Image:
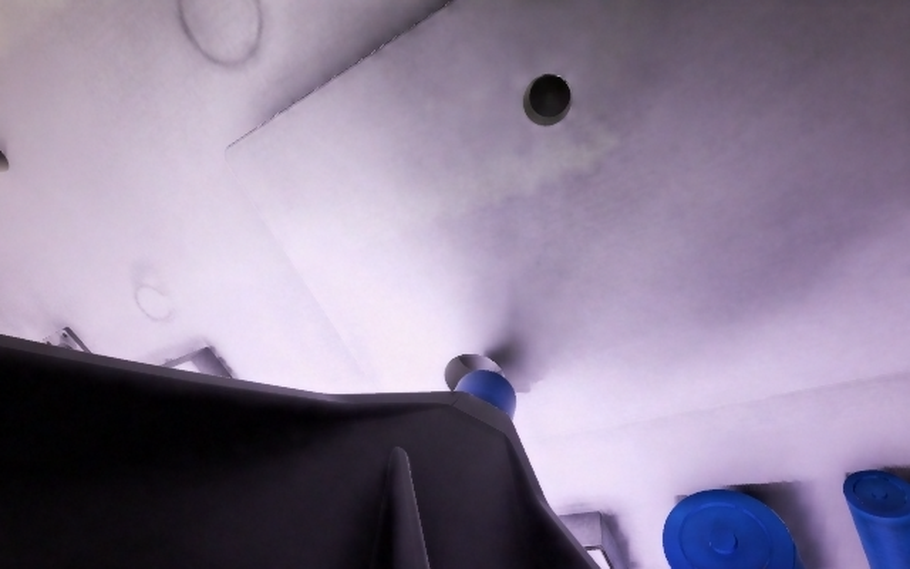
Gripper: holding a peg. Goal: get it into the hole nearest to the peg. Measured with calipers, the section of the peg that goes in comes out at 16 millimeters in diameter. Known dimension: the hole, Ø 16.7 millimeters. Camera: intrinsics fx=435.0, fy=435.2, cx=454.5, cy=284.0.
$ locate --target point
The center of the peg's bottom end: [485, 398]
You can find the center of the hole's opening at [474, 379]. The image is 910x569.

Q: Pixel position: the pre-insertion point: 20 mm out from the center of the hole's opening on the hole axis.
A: [458, 433]

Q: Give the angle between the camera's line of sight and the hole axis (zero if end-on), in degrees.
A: 41

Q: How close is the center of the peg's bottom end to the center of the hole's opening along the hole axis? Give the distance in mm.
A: 8 mm

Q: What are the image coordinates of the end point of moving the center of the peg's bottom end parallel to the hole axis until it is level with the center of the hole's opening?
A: [490, 379]

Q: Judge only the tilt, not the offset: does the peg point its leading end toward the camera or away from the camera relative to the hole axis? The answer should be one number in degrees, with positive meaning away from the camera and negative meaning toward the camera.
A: 16

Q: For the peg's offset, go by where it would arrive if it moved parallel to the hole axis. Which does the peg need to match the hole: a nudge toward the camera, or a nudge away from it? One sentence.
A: It needs a nudge away from the camera.

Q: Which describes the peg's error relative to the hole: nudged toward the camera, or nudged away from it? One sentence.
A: It's nudged toward the camera.

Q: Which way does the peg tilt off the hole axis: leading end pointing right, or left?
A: Right

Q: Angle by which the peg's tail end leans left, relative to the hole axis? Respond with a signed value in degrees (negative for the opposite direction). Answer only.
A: 4

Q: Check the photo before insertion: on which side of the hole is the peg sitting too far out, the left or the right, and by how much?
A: The right, 4 mm

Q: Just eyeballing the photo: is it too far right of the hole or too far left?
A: It's too far right.
